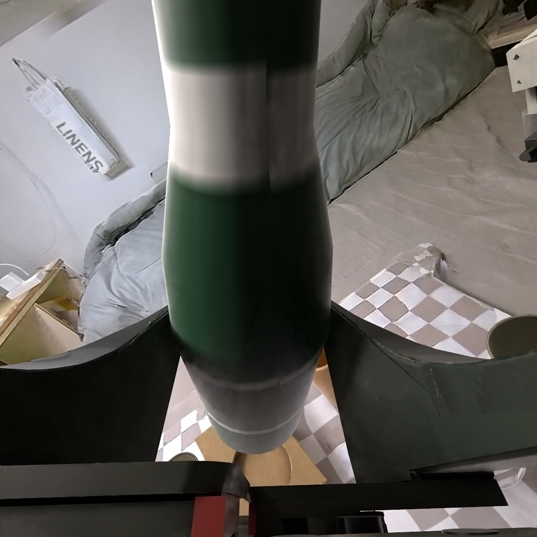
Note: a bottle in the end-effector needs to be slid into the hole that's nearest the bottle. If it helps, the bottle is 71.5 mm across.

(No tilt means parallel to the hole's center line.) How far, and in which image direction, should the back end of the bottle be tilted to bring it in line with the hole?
2° to the left

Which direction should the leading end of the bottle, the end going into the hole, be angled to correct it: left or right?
right

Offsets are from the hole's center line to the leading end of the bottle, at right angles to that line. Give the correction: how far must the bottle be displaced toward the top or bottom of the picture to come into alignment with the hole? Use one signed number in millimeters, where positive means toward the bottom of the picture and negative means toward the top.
+4.4 mm

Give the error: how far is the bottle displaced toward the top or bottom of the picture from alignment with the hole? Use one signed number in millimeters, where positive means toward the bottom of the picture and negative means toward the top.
-4.4 mm

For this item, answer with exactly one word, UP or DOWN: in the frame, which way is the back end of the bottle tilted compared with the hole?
DOWN

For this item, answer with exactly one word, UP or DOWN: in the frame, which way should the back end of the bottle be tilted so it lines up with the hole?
UP

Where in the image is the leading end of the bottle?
(255, 398)

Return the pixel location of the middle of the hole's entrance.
(261, 466)

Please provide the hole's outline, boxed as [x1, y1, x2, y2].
[232, 432, 291, 505]

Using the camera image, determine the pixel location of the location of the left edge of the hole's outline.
(231, 466)

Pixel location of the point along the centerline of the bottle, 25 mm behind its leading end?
(255, 385)

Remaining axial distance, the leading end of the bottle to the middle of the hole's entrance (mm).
Hard to tell from nearly end-on: about 169 to 211 mm. A look from the side would settle it.

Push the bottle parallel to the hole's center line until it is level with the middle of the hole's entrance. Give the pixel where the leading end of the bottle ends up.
(262, 461)
